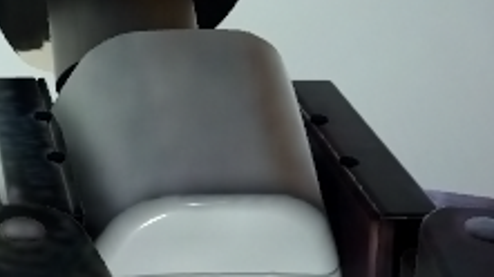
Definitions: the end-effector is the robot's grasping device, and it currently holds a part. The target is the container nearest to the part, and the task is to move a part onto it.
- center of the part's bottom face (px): [165, 161]
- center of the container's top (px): [130, 83]
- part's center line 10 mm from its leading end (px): [180, 230]
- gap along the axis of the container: 8 mm
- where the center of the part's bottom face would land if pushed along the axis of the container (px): [156, 101]

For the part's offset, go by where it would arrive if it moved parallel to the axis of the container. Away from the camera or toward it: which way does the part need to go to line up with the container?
toward

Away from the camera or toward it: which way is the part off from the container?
away

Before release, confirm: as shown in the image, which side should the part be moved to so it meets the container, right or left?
Left

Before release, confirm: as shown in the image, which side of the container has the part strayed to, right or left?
Right

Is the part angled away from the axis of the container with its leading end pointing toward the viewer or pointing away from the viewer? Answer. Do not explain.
away

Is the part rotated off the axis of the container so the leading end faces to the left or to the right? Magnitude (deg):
left, 3°
